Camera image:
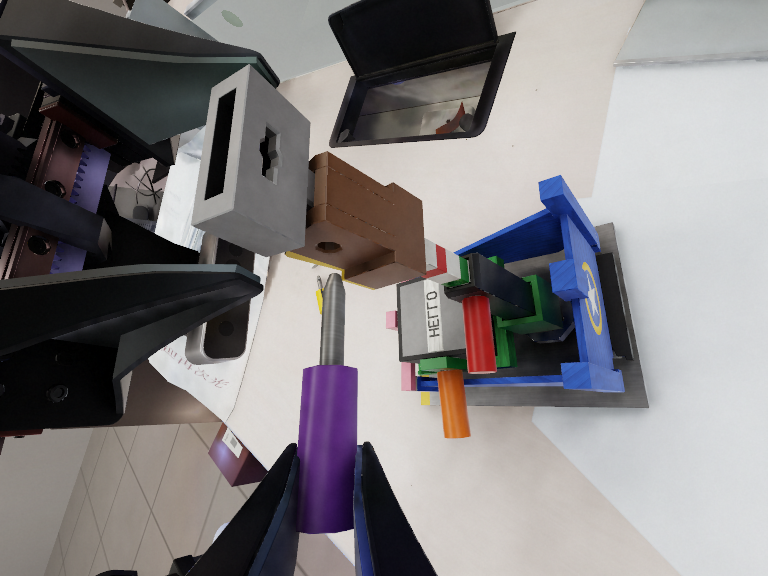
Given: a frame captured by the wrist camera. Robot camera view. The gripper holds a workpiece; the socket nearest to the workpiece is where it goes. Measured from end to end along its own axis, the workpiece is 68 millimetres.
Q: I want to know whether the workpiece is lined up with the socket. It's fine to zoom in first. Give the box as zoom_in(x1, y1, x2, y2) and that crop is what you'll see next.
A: zoom_in(270, 180, 470, 380)
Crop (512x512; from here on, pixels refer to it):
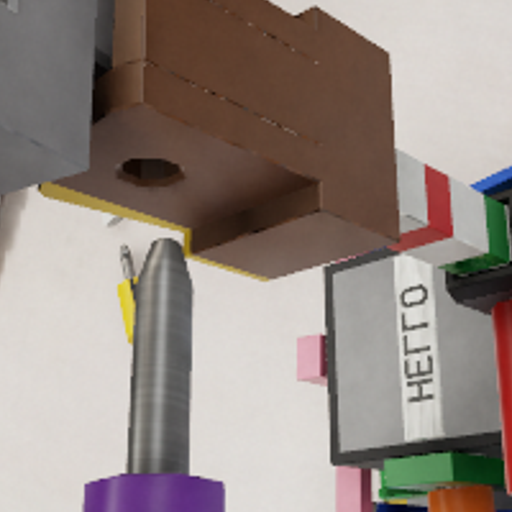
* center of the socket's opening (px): [150, 172]
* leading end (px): [166, 243]
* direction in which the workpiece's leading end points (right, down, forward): [-0.02, -0.92, 0.40]
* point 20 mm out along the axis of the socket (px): [146, 319]
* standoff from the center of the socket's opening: 11 mm
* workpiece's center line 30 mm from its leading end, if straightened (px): [161, 490]
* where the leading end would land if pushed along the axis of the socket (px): [167, 159]
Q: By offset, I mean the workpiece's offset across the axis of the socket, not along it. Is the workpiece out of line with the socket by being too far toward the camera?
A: Yes
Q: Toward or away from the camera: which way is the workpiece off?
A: Toward the camera
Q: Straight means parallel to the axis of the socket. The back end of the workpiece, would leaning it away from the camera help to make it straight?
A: Yes
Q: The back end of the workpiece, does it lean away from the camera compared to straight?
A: No
